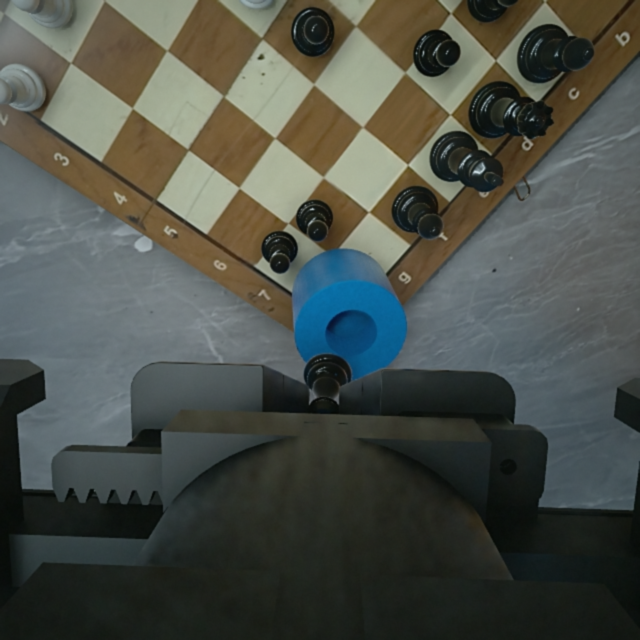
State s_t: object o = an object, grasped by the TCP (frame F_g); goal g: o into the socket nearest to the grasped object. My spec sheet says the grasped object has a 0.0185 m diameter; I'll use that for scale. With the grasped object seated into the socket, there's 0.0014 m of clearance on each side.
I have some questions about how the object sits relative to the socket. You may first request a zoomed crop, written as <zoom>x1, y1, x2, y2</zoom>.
<zoom>230, 260, 410, 440</zoom>
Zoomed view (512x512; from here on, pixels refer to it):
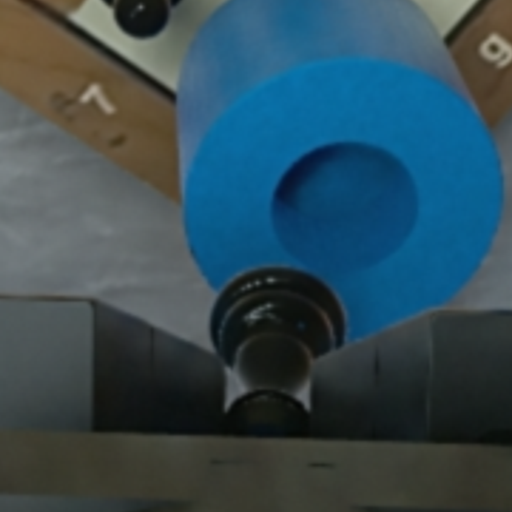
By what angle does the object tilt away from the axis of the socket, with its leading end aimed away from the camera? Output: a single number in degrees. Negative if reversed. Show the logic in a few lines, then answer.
Leading end at (278, 319)
20 mm back along its center line: (269, 413)
If it were straight, that would be at (293, 408)
The difference has a component of 1.1 px away from the camera
At about 6.65 px/mm, that's 1.1 / 6.65 = 0.2 mm
Its rear end leans asin(0.2 / 20) = 1° that way, so its leading end points towards the camera
Answer: -1
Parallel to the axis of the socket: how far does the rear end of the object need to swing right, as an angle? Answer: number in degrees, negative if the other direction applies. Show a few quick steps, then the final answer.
Leading end at (278, 319)
20 mm back along its center line: (269, 413)
If it were straight, that would be at (293, 408)
The difference has a component of 24.4 px left
At about 8.17 px/mm, that's 24.4 / 8.17 = 3.0 mm
Its rear end leans asin(3.0 / 20) = 9° that way, so its leading end points right
Answer: 9
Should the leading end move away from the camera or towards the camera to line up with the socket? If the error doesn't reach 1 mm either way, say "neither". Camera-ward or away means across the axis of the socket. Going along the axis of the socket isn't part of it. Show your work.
Leading end at (278, 319), socket at (344, 208)
Gap along the axis ≈ 18.4 mm
Pushed straight in, it lands at (267, 250)
Its miss has a component of 24.9 px away from the camera
Scale that way ≈ 5.99 px/mm
Offset = 24.9 / 5.99 = 4.2 mm
Answer: Towards
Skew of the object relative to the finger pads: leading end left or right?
Right
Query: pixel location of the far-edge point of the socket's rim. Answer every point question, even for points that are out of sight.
(357, 270)
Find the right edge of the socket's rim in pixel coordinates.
(418, 193)
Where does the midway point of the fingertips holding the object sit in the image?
(277, 397)
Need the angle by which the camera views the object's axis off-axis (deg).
35
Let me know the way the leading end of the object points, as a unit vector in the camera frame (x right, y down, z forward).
[0.07, -0.49, 0.87]
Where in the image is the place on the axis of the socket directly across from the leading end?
(362, 274)
